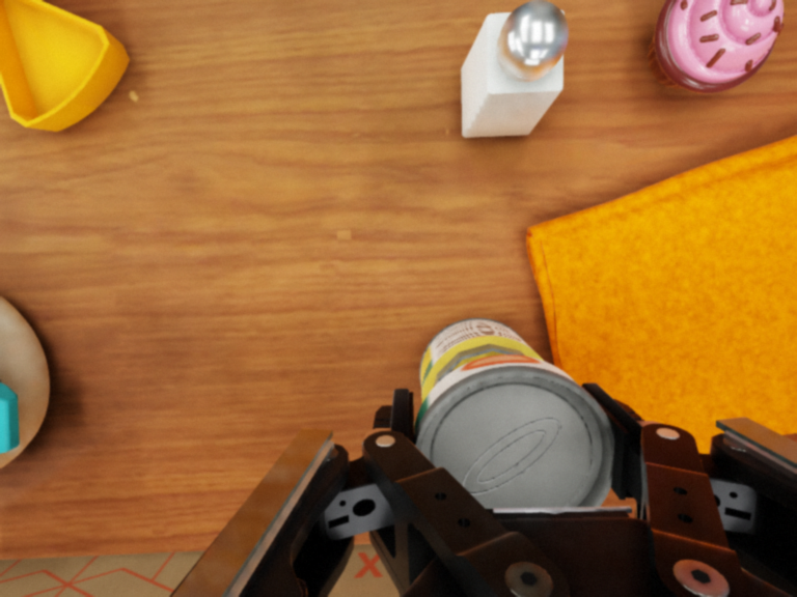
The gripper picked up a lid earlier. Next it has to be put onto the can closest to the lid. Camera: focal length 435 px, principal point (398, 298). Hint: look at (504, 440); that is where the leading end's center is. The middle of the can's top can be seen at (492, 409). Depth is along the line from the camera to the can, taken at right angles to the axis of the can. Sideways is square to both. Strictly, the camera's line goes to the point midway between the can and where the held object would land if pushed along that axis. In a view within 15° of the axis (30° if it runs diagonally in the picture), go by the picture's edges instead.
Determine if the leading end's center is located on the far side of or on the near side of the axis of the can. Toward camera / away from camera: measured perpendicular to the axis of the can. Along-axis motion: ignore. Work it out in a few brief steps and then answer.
Leading end at (504, 440), can at (492, 409)
Gap along the axis ≈ 44.7 mm
Pushed straight on, it lands at (483, 394)
Its miss has a component of 17.5 px to the near side
Scale that way ≈ 2.14 px/mm
Offset = 17.5 / 2.14 = 8.2 mm
=> near side
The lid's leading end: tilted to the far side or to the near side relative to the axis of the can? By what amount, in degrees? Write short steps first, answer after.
If it were straight, the lid would be seen about 28° from end-on
It's seen about 33° from end-on
Its rear end leans 33 - 28 = 5° to the far side, so its leading end points to the near side
=> near side, 5 degrees
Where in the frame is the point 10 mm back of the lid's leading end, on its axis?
(510, 457)
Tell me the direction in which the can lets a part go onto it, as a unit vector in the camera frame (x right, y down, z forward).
[0.03, -0.14, 0.99]
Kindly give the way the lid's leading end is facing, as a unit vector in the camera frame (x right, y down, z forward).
[0.03, -0.22, 0.97]
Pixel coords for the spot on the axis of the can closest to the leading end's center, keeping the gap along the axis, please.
(516, 460)
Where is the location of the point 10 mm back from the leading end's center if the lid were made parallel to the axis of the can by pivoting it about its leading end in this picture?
(510, 455)
